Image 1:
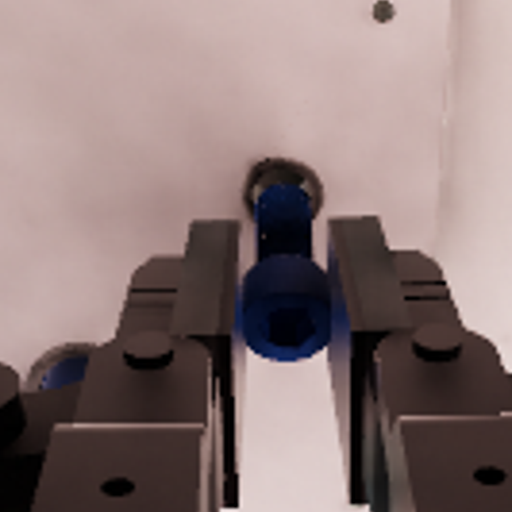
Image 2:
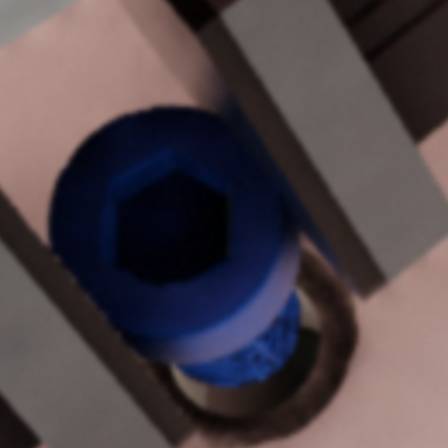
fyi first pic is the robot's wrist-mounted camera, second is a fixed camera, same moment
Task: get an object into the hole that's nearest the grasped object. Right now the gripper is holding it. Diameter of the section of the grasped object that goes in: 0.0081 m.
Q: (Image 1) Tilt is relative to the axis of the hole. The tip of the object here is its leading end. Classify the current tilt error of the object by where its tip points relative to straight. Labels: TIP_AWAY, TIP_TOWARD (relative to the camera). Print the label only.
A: TIP_TOWARD
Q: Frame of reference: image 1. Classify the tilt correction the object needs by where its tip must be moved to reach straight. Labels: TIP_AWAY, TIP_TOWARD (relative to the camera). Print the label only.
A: TIP_AWAY
